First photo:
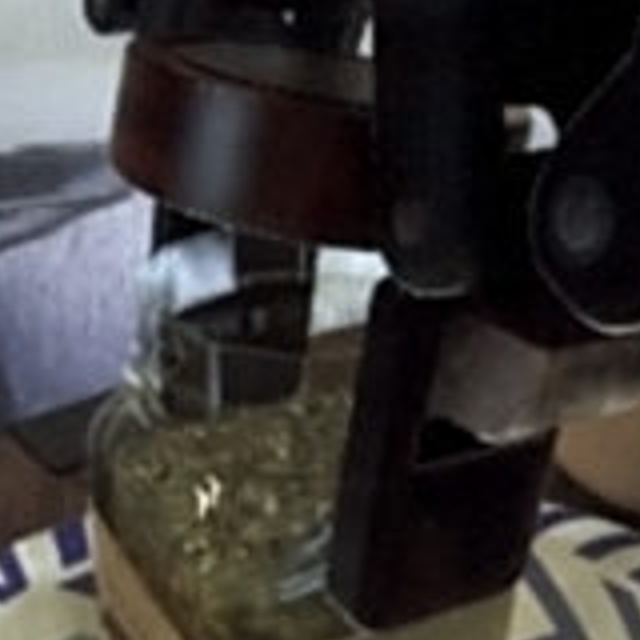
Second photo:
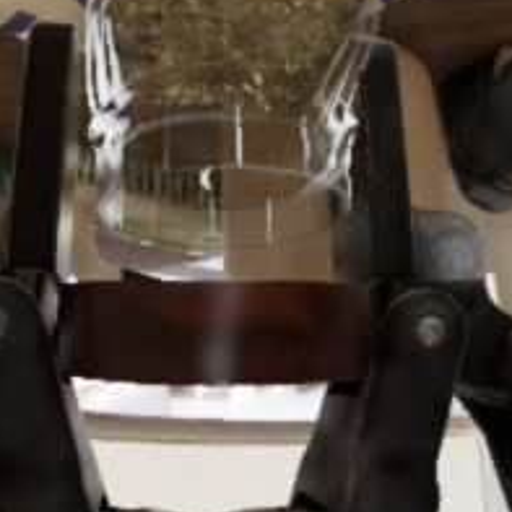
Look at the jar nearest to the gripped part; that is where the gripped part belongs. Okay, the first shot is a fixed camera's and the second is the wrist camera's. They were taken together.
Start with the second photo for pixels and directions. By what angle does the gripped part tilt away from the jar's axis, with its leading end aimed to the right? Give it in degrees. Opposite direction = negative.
1.0
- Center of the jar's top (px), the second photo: (224, 213)
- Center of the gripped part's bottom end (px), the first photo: (309, 186)

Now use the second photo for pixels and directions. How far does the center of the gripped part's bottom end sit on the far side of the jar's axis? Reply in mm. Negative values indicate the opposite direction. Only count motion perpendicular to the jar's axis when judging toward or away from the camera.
-0.7

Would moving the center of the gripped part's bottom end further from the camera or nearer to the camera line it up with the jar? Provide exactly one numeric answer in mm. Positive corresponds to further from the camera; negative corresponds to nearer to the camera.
0.7
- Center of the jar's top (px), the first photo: (303, 280)
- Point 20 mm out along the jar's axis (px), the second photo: (227, 348)

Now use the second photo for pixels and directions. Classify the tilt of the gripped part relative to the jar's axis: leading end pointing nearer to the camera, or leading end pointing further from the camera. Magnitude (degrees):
Nearer, 10.3°

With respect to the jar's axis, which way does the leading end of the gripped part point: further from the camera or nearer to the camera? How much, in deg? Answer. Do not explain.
Nearer, 10.3°
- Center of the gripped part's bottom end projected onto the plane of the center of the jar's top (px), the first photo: (308, 287)
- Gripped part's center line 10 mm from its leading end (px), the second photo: (213, 361)
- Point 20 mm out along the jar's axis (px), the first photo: (306, 107)

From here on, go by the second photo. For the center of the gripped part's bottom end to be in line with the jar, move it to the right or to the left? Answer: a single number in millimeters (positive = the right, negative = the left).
1.8

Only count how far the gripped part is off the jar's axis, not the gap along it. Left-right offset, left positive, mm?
1.8 mm
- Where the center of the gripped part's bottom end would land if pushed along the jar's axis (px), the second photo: (212, 211)
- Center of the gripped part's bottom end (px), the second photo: (213, 290)

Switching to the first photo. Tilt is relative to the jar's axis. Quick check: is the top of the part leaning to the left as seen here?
No.

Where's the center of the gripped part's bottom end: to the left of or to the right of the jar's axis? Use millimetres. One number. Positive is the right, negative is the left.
0.5
